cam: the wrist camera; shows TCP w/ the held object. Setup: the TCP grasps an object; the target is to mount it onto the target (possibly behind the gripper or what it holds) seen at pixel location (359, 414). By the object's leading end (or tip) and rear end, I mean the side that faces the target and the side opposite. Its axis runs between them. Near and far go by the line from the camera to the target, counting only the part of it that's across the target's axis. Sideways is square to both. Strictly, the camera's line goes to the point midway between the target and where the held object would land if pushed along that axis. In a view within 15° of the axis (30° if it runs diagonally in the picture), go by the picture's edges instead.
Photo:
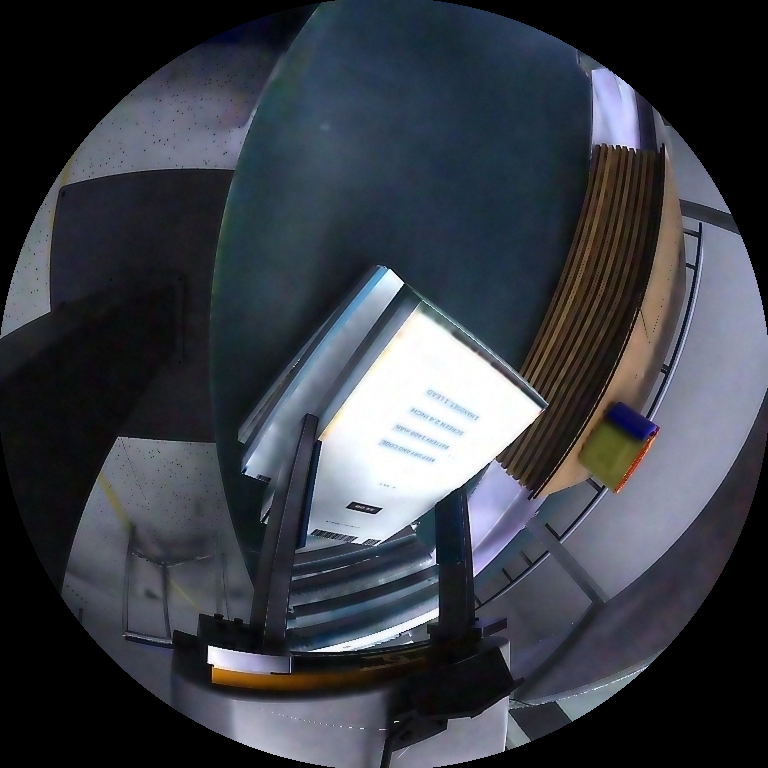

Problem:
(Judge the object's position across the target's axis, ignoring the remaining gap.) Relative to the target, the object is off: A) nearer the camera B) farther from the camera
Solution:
B
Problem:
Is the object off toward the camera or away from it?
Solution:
away
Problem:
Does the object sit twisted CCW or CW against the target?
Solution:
It sits twisted 8° CCW.
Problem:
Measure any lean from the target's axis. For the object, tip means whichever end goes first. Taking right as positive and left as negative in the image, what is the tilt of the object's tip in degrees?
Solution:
14°
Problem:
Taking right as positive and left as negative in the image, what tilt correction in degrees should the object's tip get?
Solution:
-14°
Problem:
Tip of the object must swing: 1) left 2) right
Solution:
1
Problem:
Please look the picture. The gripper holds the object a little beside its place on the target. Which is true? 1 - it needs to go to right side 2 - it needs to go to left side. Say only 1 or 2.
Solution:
2
